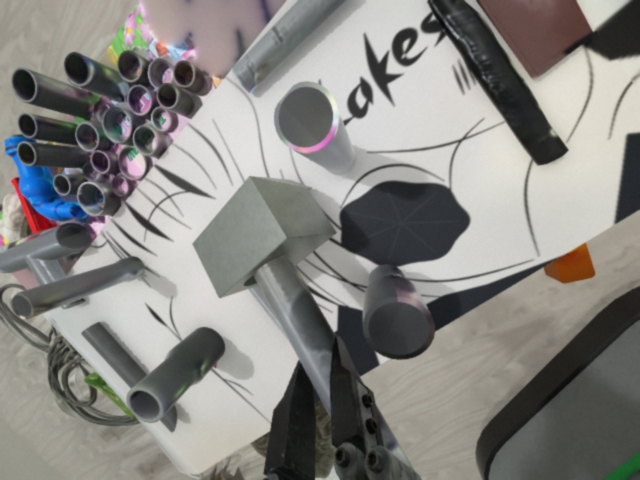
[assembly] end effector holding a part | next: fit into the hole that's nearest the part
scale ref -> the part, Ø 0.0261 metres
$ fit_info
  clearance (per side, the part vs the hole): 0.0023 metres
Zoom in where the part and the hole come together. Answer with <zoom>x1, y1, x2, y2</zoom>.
<zoom>170, 180, 400, 410</zoom>
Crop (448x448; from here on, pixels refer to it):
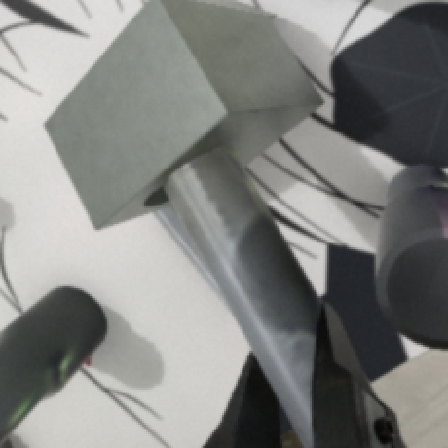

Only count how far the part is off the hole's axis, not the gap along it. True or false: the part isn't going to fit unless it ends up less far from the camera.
False

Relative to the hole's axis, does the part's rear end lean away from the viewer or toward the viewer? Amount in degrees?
away, 1°

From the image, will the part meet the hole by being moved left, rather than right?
Yes

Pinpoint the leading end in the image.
[198, 167]

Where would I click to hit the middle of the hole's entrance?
[182, 184]

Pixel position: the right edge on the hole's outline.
[219, 163]

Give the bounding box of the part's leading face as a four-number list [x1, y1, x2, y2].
[162, 145, 232, 187]

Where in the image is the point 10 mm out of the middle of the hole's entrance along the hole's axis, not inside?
[195, 208]

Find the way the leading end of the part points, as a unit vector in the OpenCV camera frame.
[-0.52, -0.83, 0.22]

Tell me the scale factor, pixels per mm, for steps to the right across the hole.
2.8

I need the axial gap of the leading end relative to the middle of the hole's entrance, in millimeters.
1.3 mm

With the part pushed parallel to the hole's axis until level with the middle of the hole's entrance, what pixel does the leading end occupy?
[196, 163]

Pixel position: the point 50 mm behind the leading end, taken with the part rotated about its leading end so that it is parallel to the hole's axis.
[275, 301]

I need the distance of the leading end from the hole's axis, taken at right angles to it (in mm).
19.1 mm
